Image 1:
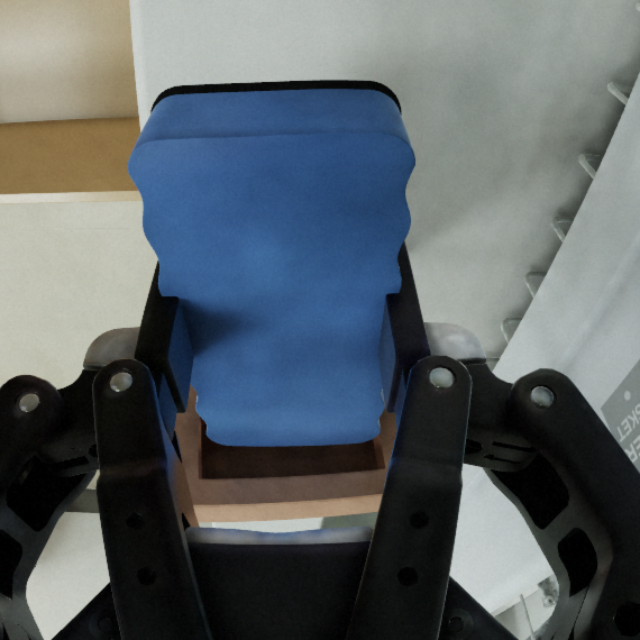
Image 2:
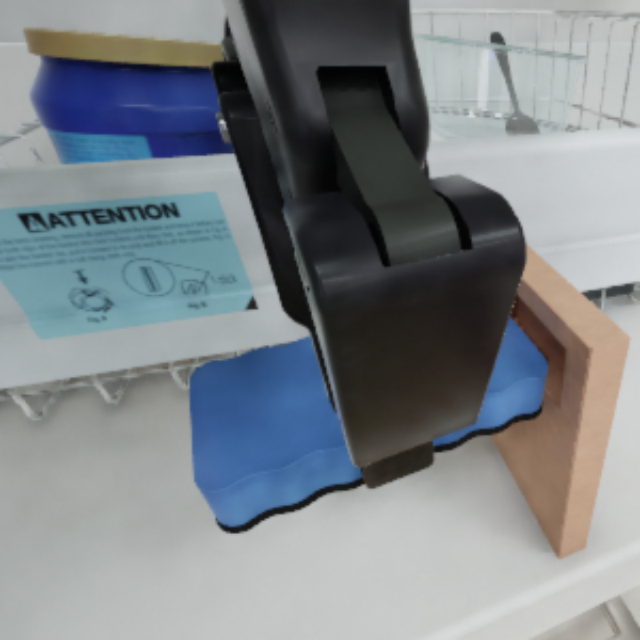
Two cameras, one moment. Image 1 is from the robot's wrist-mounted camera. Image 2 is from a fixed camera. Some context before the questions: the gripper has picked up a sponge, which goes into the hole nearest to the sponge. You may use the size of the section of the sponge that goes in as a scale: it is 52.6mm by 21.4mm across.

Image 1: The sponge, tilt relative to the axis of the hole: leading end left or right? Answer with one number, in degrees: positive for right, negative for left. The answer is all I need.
4

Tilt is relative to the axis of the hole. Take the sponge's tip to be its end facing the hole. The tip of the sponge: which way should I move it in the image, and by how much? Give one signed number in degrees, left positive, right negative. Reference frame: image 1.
4°

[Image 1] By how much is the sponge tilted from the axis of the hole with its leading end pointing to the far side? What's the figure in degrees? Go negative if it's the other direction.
0

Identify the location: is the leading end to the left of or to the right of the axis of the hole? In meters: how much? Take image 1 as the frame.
right, 0.0012 m

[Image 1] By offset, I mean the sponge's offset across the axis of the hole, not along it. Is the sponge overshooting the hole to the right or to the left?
right

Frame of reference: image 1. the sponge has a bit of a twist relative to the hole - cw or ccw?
cw

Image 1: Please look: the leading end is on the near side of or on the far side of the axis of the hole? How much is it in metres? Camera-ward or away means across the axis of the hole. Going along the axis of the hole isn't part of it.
far side, 0.0070 m

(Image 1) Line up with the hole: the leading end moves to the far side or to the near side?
near side
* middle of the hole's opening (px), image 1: (289, 439)
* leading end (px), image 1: (294, 417)
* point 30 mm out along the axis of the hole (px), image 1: (292, 386)
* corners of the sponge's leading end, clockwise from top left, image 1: (225, 391), (364, 387), (370, 443), (220, 447)
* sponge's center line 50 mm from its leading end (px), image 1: (286, 313)
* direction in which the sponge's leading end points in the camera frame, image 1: [0.01, 0.79, 0.61]
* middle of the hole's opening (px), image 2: (525, 335)
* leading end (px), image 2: (517, 347)
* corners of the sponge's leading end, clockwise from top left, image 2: (491, 293), (552, 364), (545, 406), (489, 334)
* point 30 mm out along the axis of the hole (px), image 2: (449, 353)
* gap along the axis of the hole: 0.0022 m
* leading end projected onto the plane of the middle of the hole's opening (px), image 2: (522, 346)
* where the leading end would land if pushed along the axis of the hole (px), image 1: (294, 421)

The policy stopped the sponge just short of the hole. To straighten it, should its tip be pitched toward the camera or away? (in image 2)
Its tip should be pitched toward the camera.
